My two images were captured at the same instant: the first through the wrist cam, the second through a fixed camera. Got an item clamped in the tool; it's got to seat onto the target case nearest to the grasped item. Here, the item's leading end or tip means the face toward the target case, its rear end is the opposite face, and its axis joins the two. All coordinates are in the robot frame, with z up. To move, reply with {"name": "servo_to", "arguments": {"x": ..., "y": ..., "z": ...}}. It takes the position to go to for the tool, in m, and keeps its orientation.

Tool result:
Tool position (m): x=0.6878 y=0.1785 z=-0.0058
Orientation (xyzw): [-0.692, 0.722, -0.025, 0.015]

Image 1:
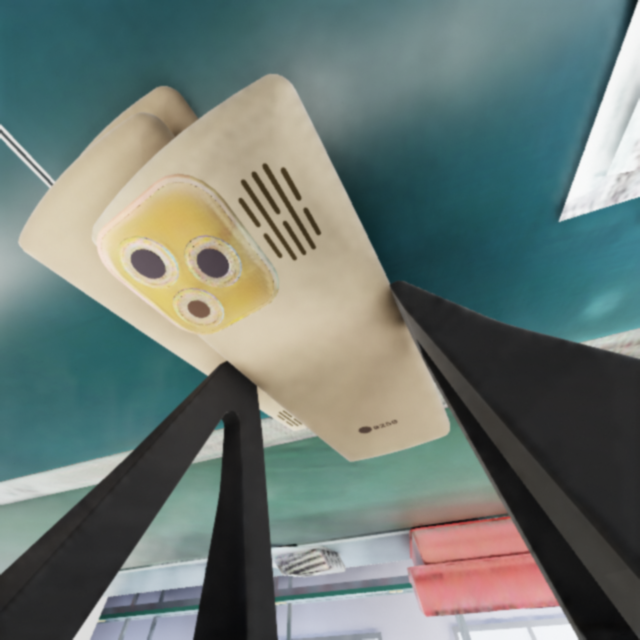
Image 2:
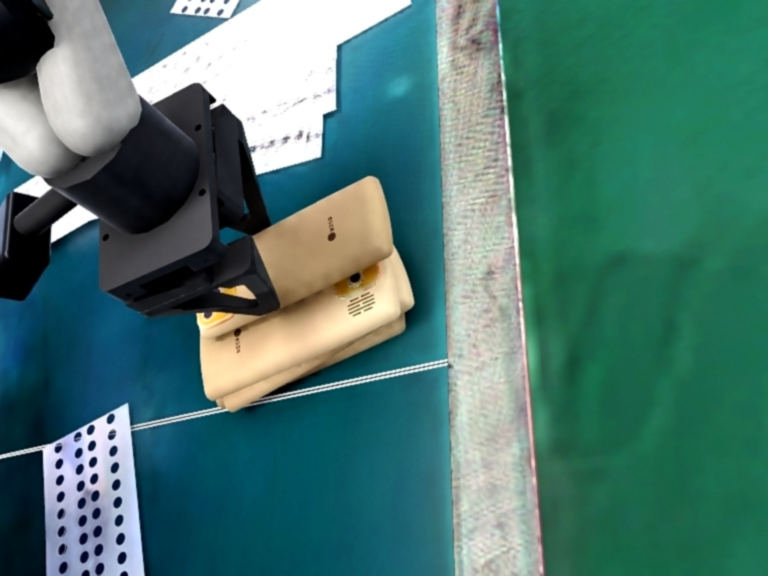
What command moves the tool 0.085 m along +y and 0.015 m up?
{"name": "servo_to", "arguments": {"x": 0.6878, "y": 0.2635, "z": 0.0092}}

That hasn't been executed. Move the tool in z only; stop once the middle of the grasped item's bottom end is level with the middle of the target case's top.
{"name": "servo_to", "arguments": {"x": 0.6878, "y": 0.1785, "z": -0.0138}}
